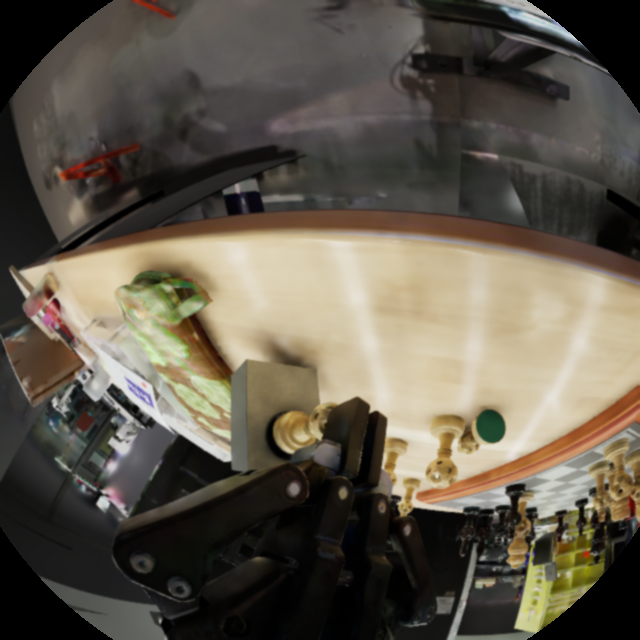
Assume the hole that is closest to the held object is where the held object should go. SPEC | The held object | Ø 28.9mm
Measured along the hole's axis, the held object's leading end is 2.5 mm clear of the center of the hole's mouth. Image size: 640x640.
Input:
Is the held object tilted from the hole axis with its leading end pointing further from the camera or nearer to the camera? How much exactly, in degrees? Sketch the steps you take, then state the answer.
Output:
If it were straight, the held object would be seen about 28° from end-on
It's seen about 29° from end-on
Its tail end leans 29 - 28 = 1° further from the camera, so its leading end points nearer to the camera
So: Nearer, 1°
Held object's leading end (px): (292, 433)
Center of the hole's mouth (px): (289, 436)
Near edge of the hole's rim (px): (267, 441)
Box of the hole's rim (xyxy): [266, 413, 310, 460]
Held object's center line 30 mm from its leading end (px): (317, 426)
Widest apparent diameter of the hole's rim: 48 px
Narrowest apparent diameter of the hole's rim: 43 px
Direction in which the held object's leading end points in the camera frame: [-0.56, 0.47, 0.68]
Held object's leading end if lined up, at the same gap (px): (291, 436)
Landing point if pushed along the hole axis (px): (291, 433)
